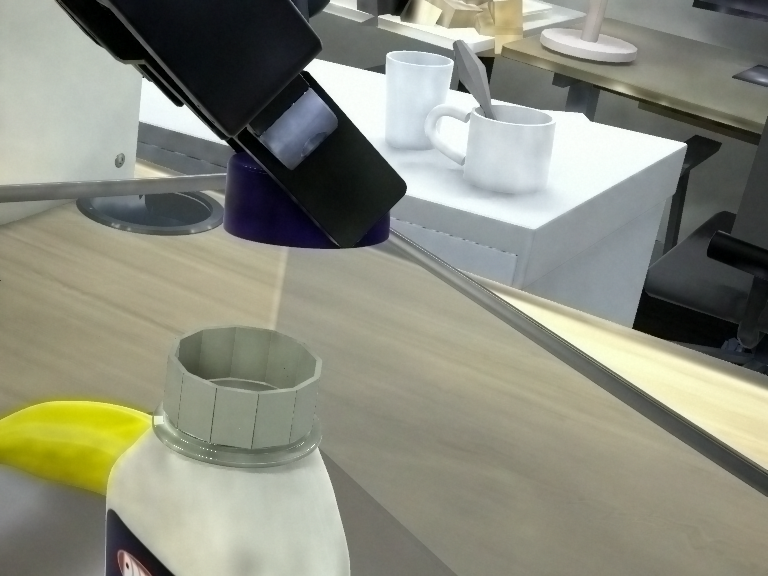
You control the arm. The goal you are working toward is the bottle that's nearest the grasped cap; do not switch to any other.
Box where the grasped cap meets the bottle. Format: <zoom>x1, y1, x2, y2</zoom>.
<zoom>120, 80, 560, 520</zoom>
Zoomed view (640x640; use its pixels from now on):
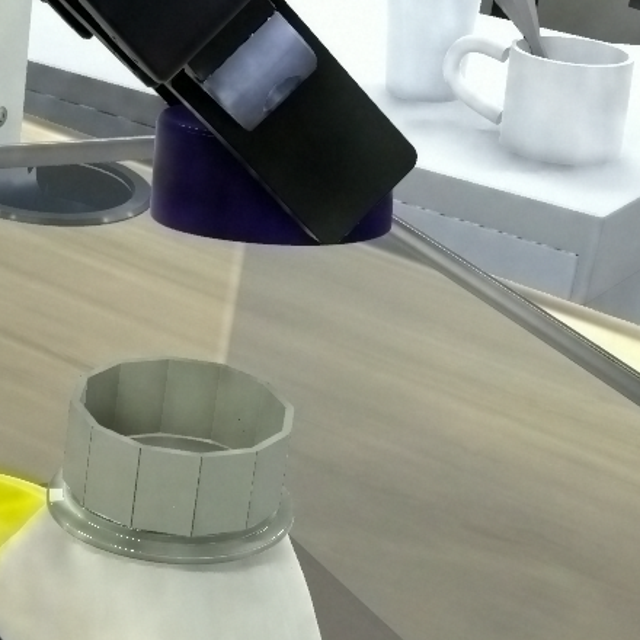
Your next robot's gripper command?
Swing the grasped cap's top 4° to the right and 8° toward the viewer, pivoting on its lower end. Shift the grasped cap 10.1 mm to the left and 29.8 mm toward the viewer. Then guide it straight on.
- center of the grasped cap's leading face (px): (270, 220)
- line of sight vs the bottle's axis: 64°
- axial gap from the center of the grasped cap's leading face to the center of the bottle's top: 22.0 mm
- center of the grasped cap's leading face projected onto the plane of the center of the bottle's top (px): (254, 337)
